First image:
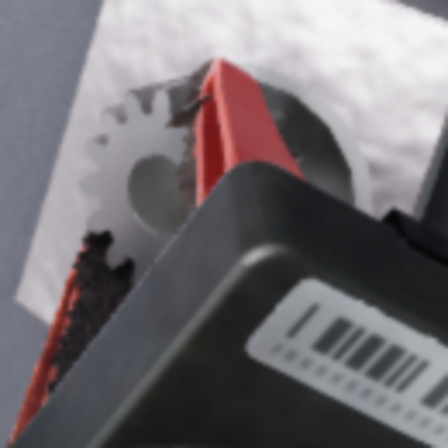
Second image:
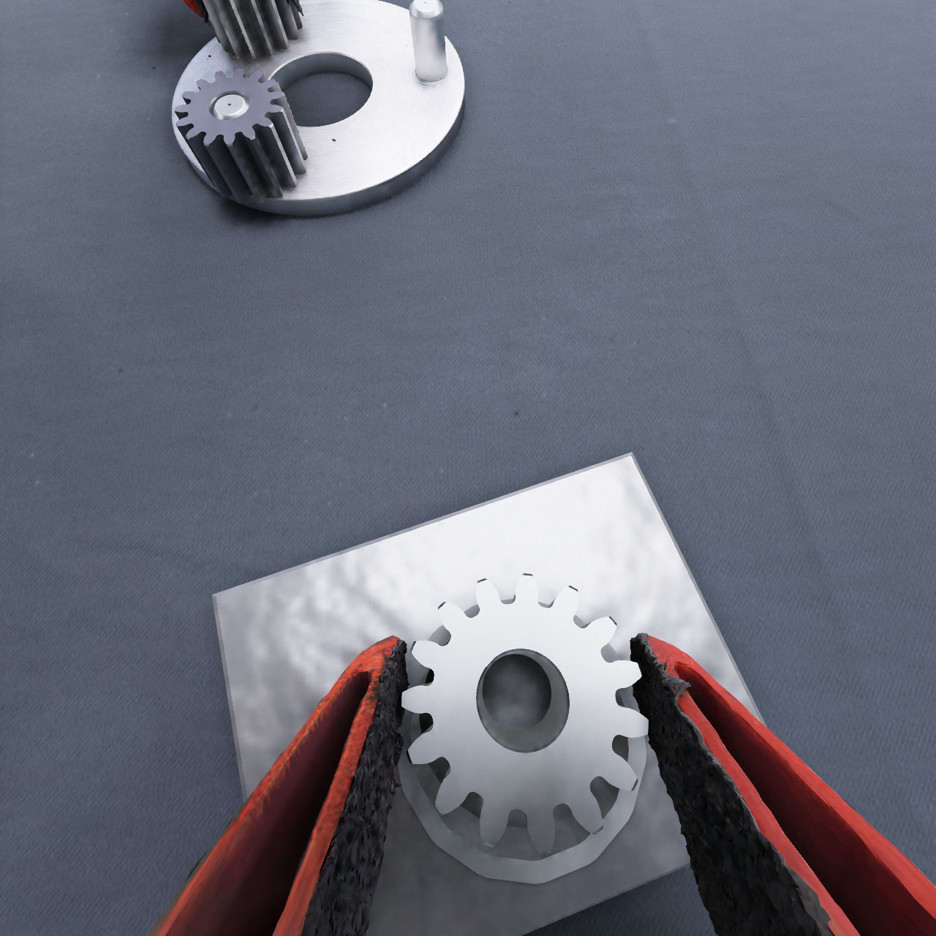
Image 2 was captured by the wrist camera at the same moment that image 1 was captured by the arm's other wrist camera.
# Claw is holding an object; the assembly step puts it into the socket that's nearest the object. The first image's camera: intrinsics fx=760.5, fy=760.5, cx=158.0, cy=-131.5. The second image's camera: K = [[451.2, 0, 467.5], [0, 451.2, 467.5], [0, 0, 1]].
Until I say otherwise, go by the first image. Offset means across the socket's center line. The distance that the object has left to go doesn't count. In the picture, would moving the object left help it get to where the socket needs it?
No

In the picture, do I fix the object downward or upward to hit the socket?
Fix it downward in the picture.

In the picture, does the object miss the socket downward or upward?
It misses upward in the picture.

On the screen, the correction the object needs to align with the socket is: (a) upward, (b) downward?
(b) downward

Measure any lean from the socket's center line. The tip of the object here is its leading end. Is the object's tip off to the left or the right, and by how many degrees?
The right, 5°

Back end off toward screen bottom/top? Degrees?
Toward screen top, 2°

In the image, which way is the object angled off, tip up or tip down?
Tip down

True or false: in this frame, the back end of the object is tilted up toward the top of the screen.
True
